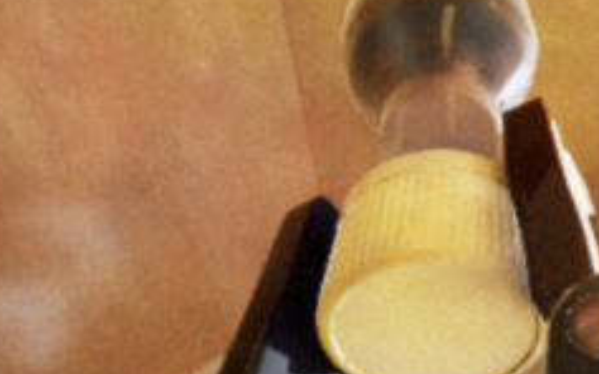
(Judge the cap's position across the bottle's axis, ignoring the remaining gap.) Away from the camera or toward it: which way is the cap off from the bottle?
toward

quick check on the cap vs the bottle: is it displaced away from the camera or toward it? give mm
toward the camera, 2.0 mm

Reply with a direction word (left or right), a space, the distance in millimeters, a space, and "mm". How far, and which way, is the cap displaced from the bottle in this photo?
left 1.6 mm
